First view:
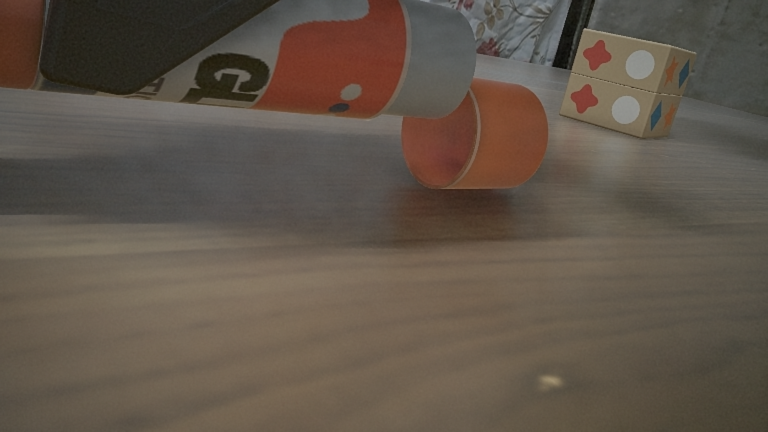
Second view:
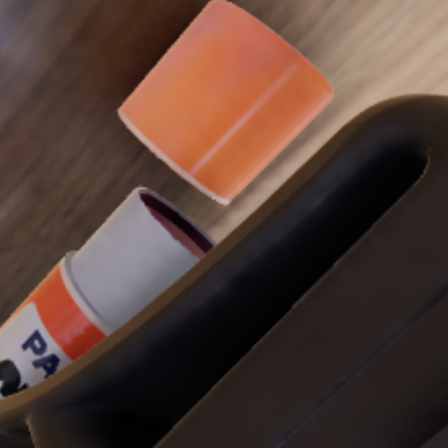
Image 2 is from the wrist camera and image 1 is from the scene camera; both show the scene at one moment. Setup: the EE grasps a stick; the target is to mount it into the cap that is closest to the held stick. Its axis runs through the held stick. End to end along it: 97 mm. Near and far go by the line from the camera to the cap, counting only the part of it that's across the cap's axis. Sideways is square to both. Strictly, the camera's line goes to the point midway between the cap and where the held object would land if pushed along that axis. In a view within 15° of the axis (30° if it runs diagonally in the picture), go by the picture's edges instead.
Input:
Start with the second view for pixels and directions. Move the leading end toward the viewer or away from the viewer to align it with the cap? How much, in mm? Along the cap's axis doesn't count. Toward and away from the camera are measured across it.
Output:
10.9 mm away

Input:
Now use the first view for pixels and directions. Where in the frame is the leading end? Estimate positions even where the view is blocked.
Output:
x=438, y=64

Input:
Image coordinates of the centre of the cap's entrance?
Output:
x=436, y=131

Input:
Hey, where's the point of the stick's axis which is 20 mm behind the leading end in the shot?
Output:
x=363, y=51

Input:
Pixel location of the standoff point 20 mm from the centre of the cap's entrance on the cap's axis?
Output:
x=366, y=126

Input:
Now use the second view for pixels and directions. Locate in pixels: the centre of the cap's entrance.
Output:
x=171, y=156

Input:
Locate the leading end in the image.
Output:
x=188, y=232

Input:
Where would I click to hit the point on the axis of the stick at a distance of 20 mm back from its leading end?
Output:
x=113, y=307

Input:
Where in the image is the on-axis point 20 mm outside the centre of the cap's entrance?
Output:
x=103, y=230

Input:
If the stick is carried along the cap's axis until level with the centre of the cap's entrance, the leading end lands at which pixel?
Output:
x=216, y=205

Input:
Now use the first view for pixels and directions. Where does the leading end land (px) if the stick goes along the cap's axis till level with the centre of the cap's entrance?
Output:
x=459, y=67
